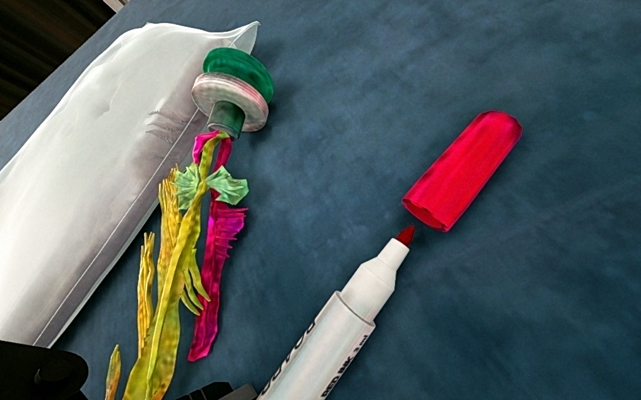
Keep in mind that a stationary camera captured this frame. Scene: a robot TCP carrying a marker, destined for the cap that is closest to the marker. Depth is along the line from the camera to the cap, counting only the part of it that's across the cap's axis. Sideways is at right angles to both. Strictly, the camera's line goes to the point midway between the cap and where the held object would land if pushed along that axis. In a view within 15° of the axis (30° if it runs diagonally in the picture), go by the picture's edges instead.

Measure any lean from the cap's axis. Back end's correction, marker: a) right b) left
b

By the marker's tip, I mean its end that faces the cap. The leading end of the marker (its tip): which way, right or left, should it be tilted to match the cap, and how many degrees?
Right, 4°

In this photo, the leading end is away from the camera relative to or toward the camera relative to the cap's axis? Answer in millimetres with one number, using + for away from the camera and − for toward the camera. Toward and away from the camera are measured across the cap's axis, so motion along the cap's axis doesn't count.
0

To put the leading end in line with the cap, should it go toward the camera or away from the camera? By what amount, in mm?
0 mm

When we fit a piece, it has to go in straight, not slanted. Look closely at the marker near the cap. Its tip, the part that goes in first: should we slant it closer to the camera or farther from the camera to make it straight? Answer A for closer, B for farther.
A

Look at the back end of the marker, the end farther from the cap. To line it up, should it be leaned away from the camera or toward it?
Away
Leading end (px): [413, 226]
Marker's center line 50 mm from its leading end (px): [320, 355]
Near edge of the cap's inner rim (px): [426, 211]
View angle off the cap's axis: 76°
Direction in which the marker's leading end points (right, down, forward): [0.61, -0.79, 0.08]
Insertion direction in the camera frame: [0.65, -0.76, 0.02]

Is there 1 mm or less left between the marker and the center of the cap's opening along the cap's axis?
No
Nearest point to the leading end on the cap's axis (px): [413, 227]
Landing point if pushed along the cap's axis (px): [422, 215]
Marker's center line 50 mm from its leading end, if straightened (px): [314, 344]
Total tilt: 4°
